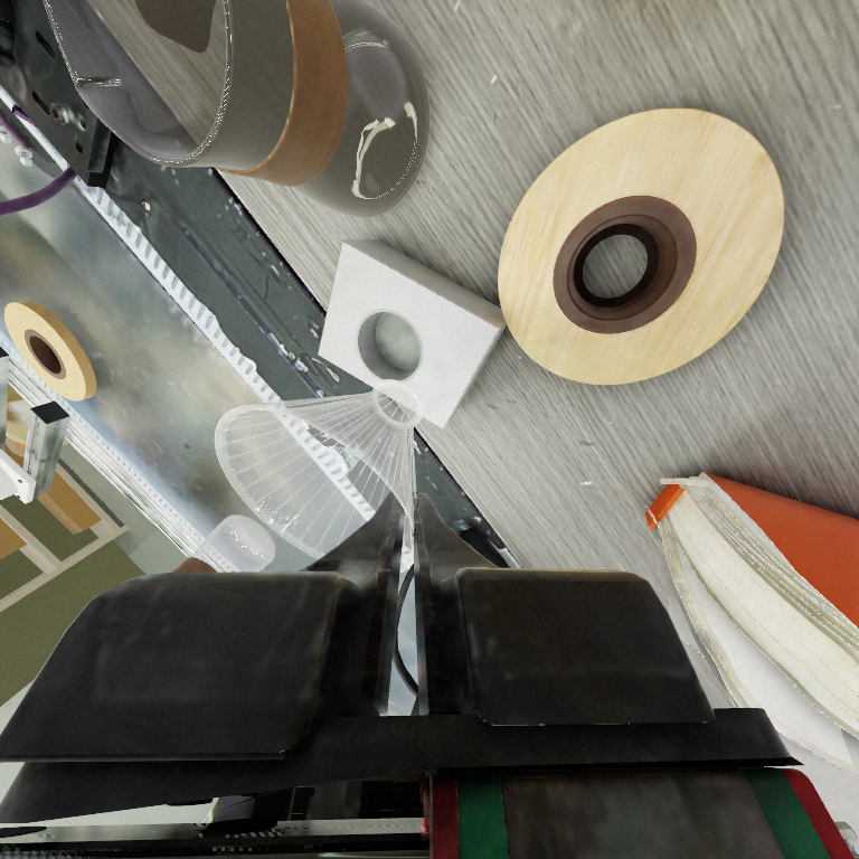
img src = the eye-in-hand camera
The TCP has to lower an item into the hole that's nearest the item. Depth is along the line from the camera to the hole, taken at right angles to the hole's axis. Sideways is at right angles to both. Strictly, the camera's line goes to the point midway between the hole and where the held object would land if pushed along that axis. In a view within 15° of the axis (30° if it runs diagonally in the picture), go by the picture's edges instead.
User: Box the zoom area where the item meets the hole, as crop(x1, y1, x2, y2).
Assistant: crop(230, 240, 520, 530)
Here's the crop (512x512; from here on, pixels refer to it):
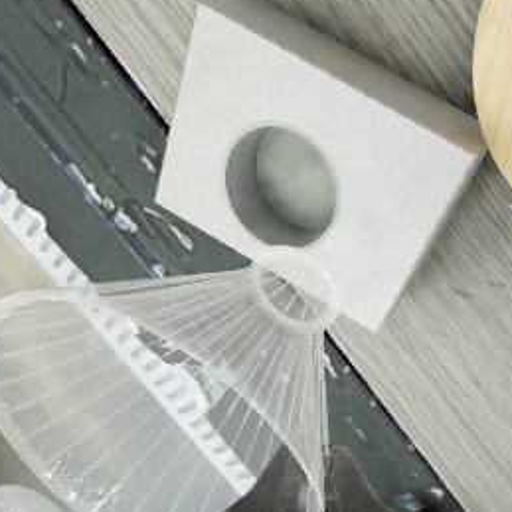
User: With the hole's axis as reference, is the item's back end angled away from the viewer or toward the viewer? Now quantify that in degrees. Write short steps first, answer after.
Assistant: If it were straight, the item would be seen about 36° from end-on
It's seen about 43° from end-on
Its back end leans 43 - 36 = 7° away from the viewer, so its leading end points toward the viewer
Answer: 7° away
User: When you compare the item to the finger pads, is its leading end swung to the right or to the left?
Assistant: right
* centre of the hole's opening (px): (279, 190)
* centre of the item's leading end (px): (295, 289)
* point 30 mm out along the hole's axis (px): (237, 214)
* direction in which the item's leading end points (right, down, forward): [0.37, -0.58, 0.73]
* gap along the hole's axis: 30.5 mm
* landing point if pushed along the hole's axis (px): (330, 256)
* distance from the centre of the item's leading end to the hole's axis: 30.7 mm
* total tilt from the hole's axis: 8°
